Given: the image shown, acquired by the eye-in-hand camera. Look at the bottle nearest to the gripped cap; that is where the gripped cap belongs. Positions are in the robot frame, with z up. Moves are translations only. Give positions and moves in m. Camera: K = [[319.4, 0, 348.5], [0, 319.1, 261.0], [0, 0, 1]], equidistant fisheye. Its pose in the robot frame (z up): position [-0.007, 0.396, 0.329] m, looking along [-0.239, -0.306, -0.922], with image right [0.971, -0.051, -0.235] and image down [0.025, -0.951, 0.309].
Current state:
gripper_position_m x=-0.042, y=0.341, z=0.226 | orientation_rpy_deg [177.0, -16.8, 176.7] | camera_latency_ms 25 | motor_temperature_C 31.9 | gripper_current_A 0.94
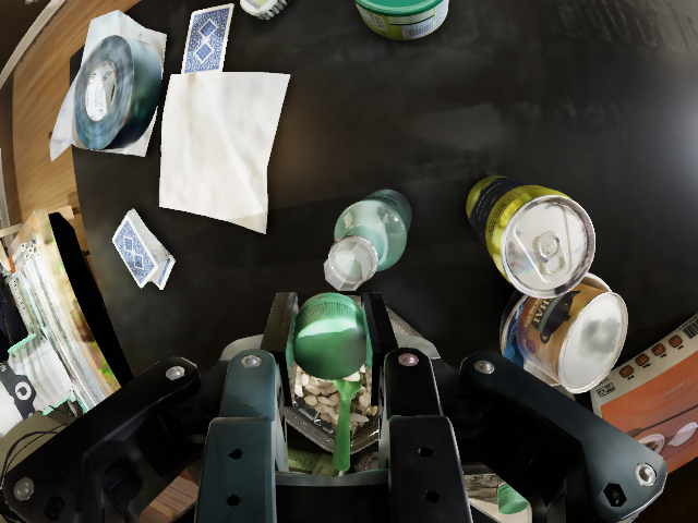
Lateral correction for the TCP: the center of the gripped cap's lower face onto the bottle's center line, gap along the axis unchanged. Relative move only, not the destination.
x=-0.003, y=0.007, z=0.000
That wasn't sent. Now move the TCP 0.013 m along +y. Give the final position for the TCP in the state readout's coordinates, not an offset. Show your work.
Now at x=-0.042, y=0.341, z=0.226
Move by x=0.000, y=0.013, z=0.000
x: -0.042 + 0.000 = -0.042
y: 0.341 + 0.013 = 0.354
z: 0.226 + 0.000 = 0.226
Final answer: x=-0.042, y=0.354, z=0.226
